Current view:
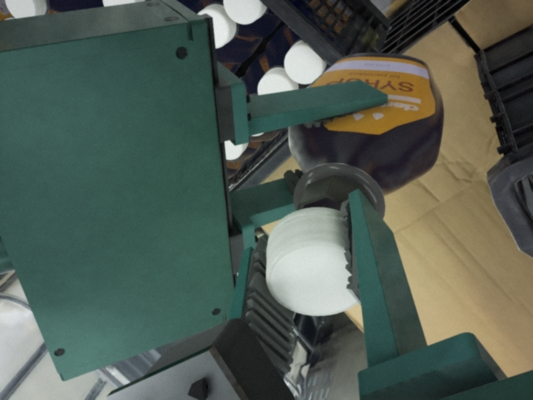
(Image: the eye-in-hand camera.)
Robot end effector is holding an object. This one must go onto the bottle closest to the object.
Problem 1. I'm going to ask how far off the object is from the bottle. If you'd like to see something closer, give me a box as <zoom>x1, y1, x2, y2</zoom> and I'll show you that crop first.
<zoom>220, 150, 390, 320</zoom>
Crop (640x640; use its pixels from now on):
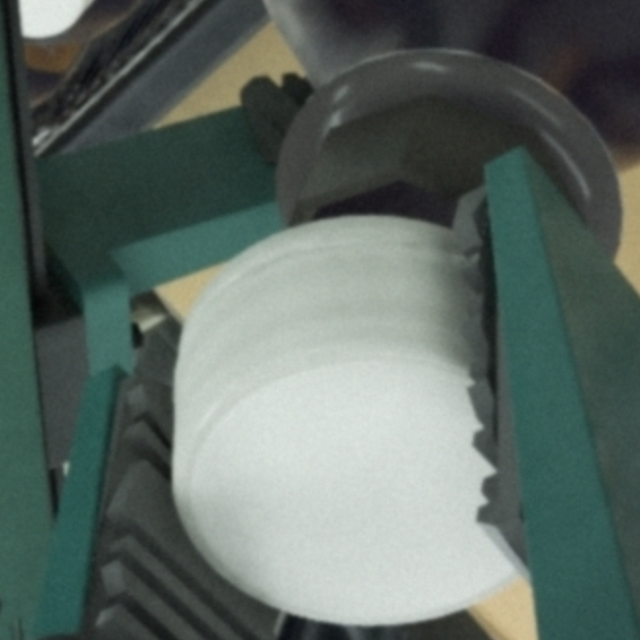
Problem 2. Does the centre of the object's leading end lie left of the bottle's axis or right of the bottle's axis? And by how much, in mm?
left, 2.3 mm
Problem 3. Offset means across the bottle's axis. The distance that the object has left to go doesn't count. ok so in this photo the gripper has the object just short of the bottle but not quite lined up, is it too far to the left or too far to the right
too far to the left
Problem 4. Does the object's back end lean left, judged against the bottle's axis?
no
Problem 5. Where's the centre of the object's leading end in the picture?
(365, 360)
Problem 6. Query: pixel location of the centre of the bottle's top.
(413, 297)
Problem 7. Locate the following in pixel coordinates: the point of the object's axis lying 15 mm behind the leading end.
(370, 468)
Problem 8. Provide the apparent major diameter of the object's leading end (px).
375 px
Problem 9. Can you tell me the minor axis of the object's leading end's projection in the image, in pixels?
280 px
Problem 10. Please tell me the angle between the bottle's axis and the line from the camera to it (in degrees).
38.4°
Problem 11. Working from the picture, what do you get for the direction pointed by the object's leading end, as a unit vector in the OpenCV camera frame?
[0.05, -0.59, 0.80]
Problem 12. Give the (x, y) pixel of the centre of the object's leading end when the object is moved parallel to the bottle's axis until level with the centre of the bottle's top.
(393, 289)
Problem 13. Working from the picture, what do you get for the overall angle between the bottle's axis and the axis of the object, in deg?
15.5°
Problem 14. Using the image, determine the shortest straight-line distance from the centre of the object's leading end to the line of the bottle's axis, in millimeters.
2.3 mm
